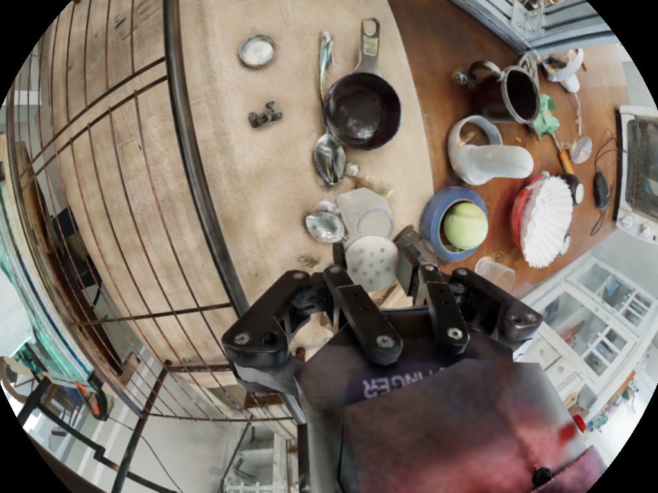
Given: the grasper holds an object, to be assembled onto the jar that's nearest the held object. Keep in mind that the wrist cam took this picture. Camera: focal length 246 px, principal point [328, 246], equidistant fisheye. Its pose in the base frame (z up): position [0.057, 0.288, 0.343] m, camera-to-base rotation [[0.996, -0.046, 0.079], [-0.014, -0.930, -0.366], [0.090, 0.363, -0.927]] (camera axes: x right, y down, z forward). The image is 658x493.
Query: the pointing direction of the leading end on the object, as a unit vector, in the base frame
[0.05, -0.21, -0.98]
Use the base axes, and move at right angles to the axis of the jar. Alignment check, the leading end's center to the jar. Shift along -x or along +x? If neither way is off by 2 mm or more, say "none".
+x
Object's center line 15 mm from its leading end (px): [371, 264]
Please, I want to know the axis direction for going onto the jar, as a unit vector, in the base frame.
[0.00, 0.00, -1.00]
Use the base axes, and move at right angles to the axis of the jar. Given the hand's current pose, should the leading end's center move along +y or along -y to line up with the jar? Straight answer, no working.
+y
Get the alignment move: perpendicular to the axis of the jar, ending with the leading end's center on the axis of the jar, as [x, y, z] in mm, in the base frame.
[20.2, 7.4, 0.0]
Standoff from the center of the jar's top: 46.1 mm
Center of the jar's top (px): [377, 229]
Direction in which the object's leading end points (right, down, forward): [-0.04, -0.16, 0.99]
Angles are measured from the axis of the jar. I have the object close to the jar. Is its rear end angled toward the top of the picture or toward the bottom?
Top
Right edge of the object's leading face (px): [394, 258]
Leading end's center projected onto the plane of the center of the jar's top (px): [355, 238]
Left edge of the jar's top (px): [357, 229]
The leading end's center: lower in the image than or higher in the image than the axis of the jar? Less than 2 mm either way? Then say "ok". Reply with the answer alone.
Lower
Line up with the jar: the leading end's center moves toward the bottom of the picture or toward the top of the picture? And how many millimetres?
Up, 7.7 mm
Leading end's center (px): [367, 259]
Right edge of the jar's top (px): [395, 229]
